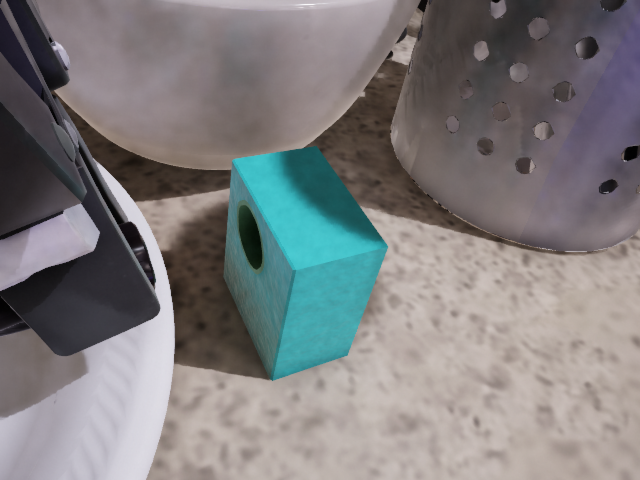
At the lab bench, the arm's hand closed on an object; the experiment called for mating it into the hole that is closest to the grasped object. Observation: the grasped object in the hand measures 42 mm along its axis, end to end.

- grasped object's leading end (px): (147, 256)
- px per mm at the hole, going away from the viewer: 1.2
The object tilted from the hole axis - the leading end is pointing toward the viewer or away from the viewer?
toward
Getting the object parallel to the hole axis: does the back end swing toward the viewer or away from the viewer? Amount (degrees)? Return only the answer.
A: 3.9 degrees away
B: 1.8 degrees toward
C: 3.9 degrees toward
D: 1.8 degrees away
C
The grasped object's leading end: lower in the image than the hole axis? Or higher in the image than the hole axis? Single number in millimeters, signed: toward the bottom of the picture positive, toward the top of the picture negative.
-0.8
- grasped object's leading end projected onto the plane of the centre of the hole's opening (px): (265, 230)
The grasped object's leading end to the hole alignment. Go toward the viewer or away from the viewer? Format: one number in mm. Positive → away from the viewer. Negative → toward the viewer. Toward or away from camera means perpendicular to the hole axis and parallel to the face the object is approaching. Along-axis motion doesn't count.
13.6
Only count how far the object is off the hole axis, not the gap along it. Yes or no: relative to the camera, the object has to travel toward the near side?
No
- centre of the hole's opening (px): (249, 237)
